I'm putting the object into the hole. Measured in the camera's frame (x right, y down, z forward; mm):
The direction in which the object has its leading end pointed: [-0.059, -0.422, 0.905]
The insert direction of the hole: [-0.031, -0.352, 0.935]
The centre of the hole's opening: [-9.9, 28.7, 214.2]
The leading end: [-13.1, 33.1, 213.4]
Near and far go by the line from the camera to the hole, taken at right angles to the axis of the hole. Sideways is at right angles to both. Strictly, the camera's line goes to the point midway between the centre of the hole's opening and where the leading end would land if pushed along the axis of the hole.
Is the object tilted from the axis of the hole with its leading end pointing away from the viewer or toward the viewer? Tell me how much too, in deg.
Toward, 4.3 deg

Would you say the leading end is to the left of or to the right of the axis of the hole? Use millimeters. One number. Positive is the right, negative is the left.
-3.1

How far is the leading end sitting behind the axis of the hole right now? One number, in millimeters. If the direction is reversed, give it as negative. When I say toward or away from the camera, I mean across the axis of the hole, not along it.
3.9

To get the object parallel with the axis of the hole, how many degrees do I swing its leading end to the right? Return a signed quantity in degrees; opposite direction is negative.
1.9
